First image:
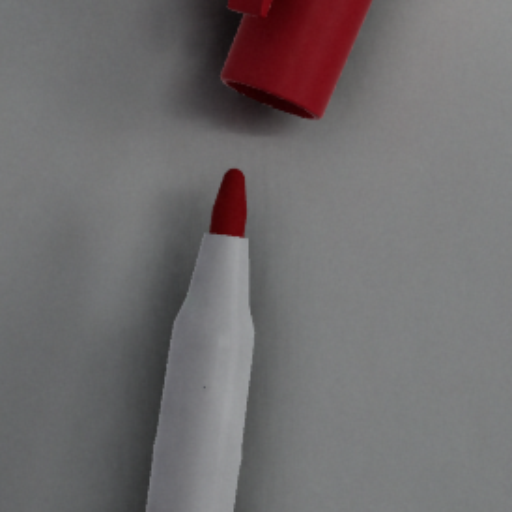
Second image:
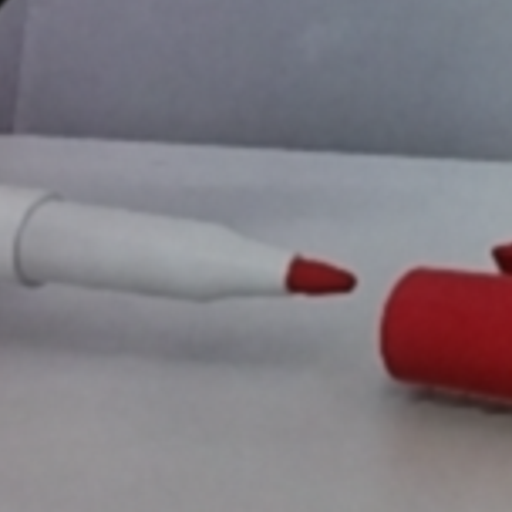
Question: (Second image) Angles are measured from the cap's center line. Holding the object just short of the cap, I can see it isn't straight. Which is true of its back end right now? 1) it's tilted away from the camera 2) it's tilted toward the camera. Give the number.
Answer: 2

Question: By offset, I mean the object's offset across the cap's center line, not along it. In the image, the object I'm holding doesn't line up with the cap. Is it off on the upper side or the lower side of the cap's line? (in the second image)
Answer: upper

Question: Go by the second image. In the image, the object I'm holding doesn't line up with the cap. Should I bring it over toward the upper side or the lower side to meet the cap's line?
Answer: lower
